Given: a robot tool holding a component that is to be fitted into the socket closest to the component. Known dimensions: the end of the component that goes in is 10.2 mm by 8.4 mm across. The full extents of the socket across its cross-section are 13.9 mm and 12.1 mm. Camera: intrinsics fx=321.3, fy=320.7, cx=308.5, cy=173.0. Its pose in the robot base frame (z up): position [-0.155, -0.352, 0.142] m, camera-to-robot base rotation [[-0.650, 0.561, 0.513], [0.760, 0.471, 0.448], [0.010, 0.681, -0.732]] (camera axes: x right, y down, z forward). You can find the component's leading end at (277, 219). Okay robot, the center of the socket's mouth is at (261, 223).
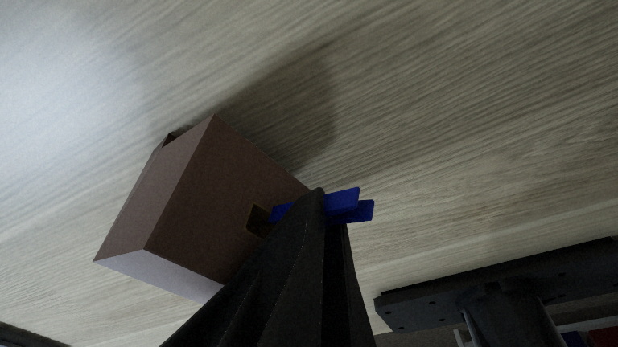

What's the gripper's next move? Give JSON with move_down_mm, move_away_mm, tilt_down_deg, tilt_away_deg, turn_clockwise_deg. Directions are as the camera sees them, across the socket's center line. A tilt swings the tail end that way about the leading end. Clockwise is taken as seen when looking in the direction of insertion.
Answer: {"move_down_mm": 0.1, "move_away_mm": -6.6, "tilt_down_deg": -2, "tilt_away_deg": 2, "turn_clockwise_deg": 0}
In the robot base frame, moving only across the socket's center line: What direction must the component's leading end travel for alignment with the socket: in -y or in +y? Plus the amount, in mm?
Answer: -y, 5.2 mm
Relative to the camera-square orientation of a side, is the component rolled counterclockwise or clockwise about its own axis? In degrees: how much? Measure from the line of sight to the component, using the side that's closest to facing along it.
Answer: clockwise, 35 degrees
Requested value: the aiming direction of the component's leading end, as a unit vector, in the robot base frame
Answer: [0.93, -0.16, -0.34]
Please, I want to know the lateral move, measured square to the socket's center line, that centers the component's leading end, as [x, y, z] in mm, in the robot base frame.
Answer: [0.3, -5.2, 4.0]
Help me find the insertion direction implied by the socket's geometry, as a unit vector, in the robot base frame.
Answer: [0.94, -0.16, -0.29]
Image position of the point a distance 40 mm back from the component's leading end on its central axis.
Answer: (353, 205)
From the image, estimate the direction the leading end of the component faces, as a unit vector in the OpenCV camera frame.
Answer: [-0.73, 0.21, 0.65]
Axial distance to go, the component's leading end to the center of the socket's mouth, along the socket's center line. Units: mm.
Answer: 2.9 mm
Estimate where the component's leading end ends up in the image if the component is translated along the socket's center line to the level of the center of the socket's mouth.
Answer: (273, 220)
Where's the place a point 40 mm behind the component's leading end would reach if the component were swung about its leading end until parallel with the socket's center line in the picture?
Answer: (354, 200)
